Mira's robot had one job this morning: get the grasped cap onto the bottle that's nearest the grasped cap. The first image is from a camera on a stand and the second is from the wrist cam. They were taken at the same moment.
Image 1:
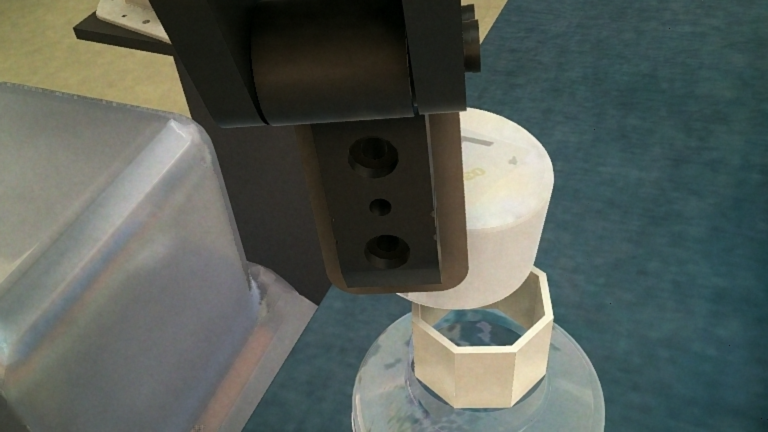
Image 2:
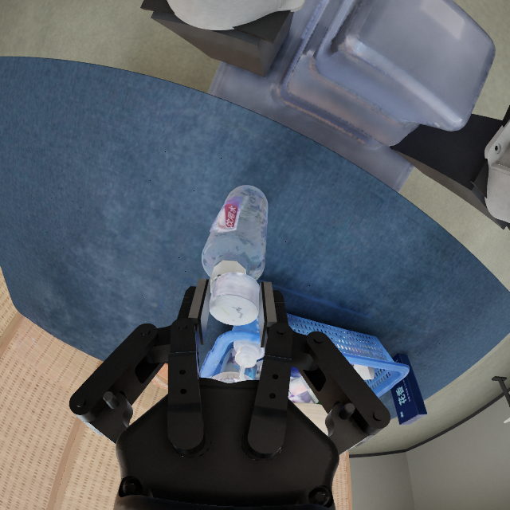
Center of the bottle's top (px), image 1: (480, 296)
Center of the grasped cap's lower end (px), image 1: (447, 246)
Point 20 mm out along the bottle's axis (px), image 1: (481, 219)
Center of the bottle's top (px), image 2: (226, 288)
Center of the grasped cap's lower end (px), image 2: (237, 288)
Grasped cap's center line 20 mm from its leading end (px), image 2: (233, 310)
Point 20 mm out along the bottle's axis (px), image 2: (221, 307)
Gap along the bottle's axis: 0.5 cm
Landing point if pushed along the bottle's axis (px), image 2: (237, 283)
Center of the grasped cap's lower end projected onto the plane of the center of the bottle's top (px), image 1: (447, 263)
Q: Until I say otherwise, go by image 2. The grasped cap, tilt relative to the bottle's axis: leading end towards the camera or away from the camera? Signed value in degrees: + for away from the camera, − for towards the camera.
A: -6
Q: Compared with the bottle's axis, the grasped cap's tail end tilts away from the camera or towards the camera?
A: Away
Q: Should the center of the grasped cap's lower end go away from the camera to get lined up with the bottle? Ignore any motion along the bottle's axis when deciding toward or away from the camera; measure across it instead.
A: Yes
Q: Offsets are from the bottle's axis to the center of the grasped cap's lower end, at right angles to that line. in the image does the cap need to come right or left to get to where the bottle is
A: left
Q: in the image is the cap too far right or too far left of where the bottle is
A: too far right
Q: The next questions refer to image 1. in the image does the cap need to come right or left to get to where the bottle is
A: right
